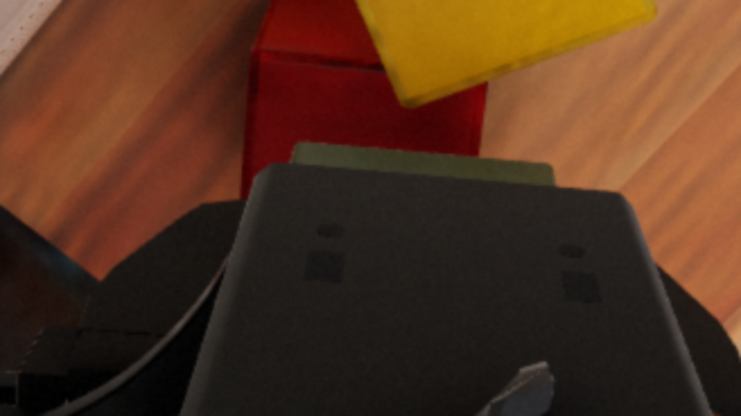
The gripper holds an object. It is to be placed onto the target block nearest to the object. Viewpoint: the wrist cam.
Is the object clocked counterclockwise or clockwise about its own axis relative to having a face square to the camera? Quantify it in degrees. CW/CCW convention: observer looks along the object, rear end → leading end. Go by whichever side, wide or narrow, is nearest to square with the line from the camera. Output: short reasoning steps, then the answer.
Across its leading end, its midline runs from [285, 257] to [540, 278]
Square to the camera, that would run from [285, 263] to [540, 272]
So it's rolled about 3° clockwise
=> clockwise, 3°
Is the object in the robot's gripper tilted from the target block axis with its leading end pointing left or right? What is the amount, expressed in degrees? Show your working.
Leading end at [413, 267]
10 mm back along its center line: [412, 309]
If it were straight, that would be at [411, 309]
The difference has a component of 0.6 px right
At about 9.23 px/mm, that's 0.6 / 9.23 = 0.1 mm
Its rear end leans asin(0.1 / 10) = 1° that way, so its leading end points left
=> left, 1°
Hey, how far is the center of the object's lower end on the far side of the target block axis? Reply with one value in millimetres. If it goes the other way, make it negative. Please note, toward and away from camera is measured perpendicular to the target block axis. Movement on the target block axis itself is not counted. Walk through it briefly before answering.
Leading end at [413, 267], target block at [359, 170]
Gap along the axis ≈ 22.3 mm
Pushed straight on, it lands at [418, 189]
Its miss has a component of 13.5 px farther from the camera
Scale that way ≈ 7.22 px/mm
Offset = 13.5 / 7.22 = 1.9 mm
=> 1.9
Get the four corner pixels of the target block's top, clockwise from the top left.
[248, 49], [489, 74], [464, 284], [234, 263]
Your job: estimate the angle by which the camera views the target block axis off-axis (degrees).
23°
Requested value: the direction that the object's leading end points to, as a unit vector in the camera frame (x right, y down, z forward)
[-0.04, -0.33, 0.94]
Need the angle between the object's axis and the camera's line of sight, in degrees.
27°
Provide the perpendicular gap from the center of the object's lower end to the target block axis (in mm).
7.9 mm
